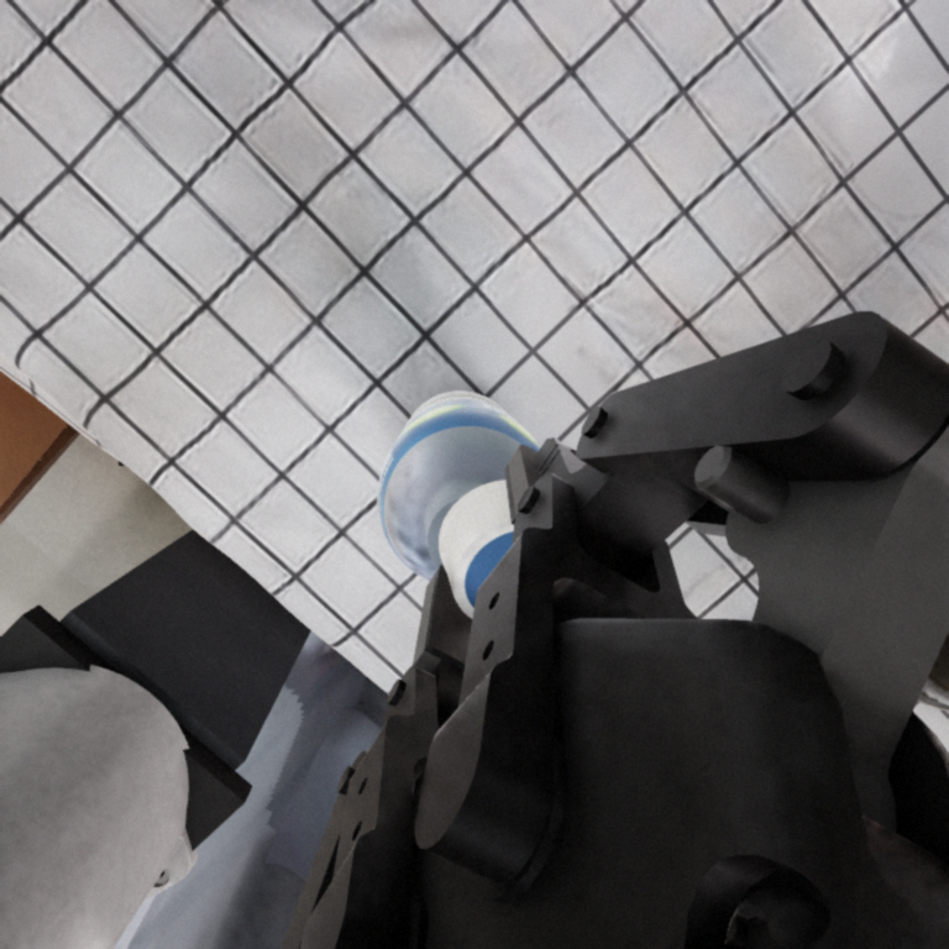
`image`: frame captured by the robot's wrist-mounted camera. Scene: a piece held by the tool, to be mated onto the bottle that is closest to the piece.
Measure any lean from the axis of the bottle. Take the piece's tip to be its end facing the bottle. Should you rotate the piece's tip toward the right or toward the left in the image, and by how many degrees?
Toward the right, 5°
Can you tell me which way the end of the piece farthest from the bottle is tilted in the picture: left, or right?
Right
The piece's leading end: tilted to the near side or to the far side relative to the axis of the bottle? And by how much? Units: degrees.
18° to the near side
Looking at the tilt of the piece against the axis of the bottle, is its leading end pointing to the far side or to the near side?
near side
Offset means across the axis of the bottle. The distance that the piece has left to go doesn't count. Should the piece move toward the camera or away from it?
away
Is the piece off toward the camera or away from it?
toward
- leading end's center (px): x=501, y=536
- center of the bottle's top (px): x=472, y=540
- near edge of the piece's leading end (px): x=492, y=481
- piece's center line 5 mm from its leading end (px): x=506, y=547
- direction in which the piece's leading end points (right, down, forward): [-0.20, -0.45, 0.87]
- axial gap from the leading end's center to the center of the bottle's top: 20.9 mm
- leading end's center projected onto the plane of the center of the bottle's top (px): x=495, y=515
